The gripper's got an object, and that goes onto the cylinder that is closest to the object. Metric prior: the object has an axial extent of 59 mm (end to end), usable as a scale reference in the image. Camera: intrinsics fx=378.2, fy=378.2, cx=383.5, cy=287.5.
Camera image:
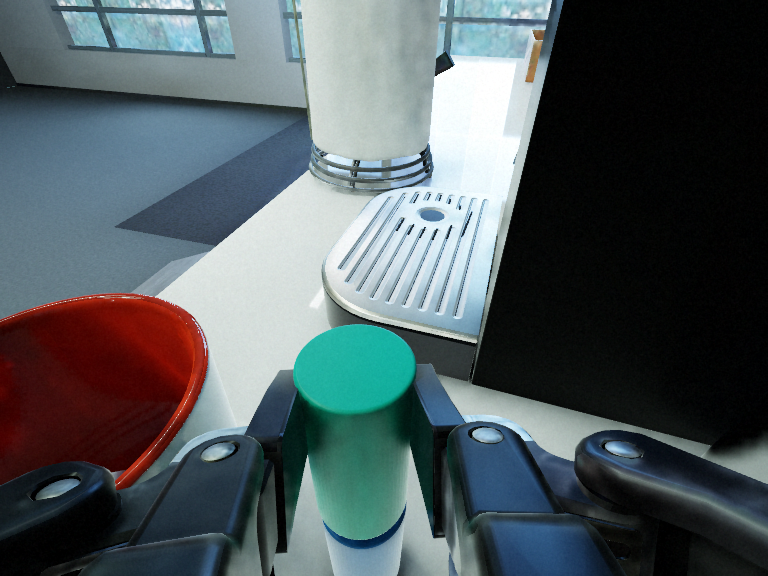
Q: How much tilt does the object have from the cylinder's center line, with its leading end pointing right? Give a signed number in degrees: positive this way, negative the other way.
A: 0
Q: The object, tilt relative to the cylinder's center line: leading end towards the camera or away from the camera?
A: towards
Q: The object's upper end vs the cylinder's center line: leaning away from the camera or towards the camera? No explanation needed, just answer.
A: away
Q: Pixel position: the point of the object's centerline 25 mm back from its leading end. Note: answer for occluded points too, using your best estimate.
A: (359, 446)
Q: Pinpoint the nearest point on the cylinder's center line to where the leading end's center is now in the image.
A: (362, 488)
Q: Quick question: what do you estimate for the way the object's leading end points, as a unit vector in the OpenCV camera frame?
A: [-0.01, 0.82, 0.57]
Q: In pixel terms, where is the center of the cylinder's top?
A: (363, 497)
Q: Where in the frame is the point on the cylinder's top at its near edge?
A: (366, 548)
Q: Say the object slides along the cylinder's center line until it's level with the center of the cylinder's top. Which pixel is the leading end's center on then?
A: (362, 500)
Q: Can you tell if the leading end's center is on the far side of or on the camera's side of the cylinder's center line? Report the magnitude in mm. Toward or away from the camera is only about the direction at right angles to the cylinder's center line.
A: 1 mm to the camera's side
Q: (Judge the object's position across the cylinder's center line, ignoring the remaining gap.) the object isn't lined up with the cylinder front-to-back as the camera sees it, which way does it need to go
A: back, away from the camera
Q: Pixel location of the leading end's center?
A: (362, 491)
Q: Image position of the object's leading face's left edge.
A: (316, 496)
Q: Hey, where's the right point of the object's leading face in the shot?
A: (406, 486)
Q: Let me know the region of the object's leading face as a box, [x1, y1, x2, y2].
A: [316, 450, 406, 540]
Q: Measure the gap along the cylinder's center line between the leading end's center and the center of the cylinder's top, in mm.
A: 7
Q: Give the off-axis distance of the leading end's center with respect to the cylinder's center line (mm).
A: 1
